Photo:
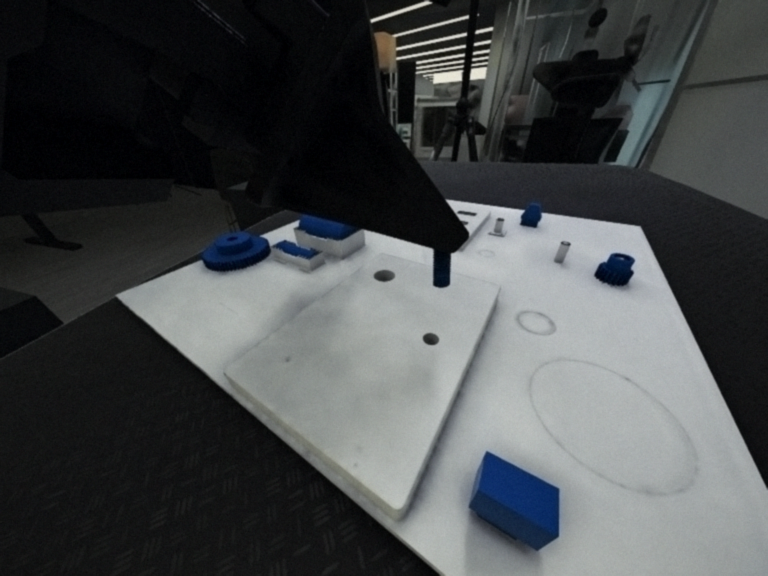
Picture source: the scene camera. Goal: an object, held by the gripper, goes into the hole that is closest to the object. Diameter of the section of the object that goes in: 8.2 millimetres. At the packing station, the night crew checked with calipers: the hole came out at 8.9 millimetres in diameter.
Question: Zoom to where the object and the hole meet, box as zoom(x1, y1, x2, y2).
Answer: zoom(350, 220, 510, 380)
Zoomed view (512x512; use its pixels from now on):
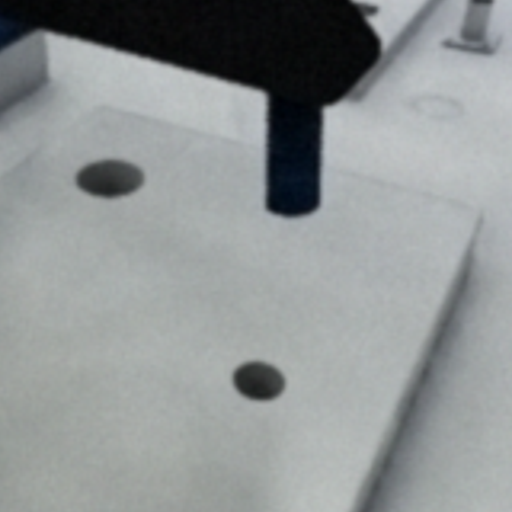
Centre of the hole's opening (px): (259, 380)
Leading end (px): (292, 205)
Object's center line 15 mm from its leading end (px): (294, 113)
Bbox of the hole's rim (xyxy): [233, 362, 285, 399]
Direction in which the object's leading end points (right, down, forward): [0.08, 0.90, 0.43]
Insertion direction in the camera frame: [0.03, 0.82, 0.58]
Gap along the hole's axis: 35.3 mm
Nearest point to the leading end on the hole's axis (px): (278, 217)
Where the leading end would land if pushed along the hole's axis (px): (272, 367)
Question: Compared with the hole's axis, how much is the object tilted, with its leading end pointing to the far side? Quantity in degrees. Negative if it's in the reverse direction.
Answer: -9
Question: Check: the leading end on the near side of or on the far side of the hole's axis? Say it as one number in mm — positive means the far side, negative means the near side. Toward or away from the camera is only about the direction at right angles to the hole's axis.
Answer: 3.6
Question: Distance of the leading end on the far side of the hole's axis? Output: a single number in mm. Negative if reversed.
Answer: 3.6
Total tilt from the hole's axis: 10 deg
